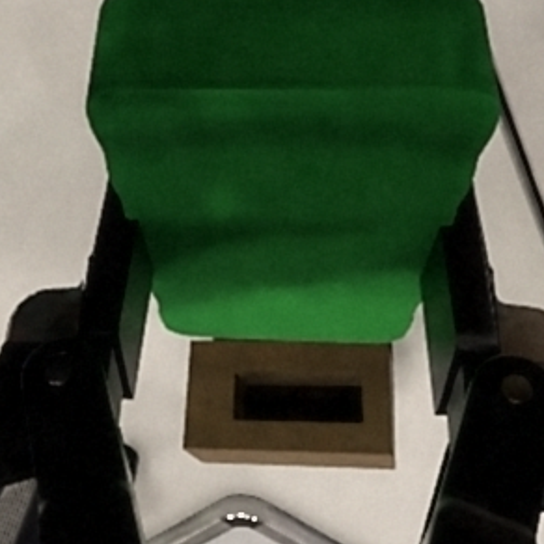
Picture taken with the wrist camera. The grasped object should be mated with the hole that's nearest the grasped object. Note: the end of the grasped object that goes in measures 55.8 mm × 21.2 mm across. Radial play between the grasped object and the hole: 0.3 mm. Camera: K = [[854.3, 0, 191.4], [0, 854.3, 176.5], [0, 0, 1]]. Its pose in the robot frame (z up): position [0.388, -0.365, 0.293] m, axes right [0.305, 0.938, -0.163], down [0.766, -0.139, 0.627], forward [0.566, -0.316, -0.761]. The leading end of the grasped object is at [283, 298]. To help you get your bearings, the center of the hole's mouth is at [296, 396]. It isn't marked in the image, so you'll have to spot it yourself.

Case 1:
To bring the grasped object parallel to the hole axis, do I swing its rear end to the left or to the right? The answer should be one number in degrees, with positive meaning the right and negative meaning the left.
-9
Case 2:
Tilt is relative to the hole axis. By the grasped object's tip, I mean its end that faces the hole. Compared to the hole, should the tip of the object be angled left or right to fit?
Right.
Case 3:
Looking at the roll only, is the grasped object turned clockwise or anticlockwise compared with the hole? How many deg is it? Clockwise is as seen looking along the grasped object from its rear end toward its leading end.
Anticlockwise, 1°
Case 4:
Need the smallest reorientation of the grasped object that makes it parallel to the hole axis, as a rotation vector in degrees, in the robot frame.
[4, 1, 8]
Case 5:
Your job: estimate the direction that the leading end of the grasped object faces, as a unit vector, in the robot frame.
[0.89, -0.26, -0.38]
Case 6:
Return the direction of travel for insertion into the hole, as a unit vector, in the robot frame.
[0.90, -0.11, -0.41]
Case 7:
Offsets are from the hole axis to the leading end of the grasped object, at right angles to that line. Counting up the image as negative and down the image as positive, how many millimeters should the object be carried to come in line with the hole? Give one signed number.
-18.8 mm
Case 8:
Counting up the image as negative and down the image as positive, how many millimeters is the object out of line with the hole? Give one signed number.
+18.8 mm
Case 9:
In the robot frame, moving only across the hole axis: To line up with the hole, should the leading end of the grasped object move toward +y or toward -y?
-y
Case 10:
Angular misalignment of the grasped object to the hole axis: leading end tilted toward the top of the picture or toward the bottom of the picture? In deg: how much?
Down, 1°
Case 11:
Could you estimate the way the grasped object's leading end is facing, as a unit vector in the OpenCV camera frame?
[0.09, 0.48, 0.87]
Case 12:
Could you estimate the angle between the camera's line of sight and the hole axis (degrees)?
15°
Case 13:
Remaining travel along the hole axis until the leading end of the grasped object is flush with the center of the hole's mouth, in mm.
Unclear from nearly end-on: about 165 to 205 mm. A look from the side would settle it.
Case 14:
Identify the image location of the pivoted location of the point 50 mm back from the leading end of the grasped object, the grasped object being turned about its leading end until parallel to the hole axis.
[244, 212]
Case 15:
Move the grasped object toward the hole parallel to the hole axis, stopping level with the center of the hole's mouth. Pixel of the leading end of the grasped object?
[348, 438]
